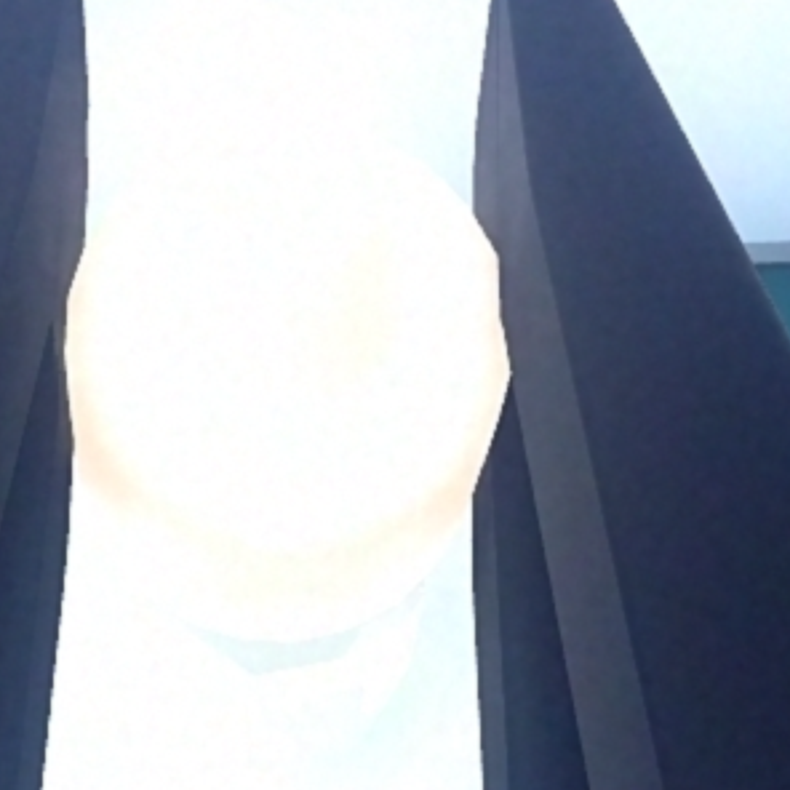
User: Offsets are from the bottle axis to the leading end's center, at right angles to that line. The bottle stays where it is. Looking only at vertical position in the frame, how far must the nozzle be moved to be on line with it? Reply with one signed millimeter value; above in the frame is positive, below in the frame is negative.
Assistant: -4 mm

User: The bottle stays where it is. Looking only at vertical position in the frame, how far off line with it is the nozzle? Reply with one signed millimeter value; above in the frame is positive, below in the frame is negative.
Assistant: +4 mm

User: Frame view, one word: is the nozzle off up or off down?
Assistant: up

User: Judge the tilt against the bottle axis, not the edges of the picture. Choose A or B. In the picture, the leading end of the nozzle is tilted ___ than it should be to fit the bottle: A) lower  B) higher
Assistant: B

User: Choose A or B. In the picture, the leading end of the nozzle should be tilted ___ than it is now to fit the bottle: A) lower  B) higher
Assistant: A

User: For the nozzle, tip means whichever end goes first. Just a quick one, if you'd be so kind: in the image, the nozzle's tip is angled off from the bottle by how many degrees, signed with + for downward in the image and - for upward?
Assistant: -2.5°
